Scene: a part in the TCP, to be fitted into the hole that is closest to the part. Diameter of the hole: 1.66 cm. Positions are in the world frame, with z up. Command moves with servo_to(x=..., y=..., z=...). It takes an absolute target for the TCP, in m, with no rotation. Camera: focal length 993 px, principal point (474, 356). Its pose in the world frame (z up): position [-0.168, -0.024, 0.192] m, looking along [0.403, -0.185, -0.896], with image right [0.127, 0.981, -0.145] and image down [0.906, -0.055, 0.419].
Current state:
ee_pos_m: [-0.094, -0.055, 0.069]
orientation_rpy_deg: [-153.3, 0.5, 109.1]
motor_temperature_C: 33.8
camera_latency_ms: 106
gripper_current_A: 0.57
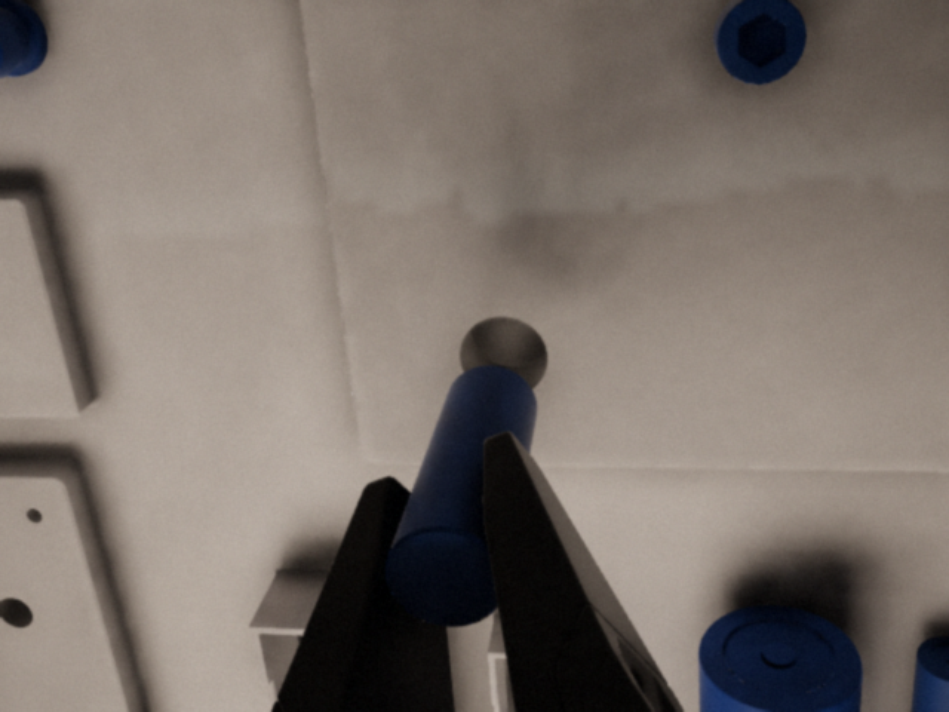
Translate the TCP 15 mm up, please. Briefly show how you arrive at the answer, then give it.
Now at [-0.094, -0.055, 0.069]
Move by [0.000, 0.000, 0.015]
x: -0.094 + 0.000 = -0.094
y: -0.055 + 0.000 = -0.055
z: 0.069 + 0.015 = 0.084
Answer: servo_to(x=-0.094, y=-0.055, z=0.084)

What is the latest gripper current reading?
0.57 A
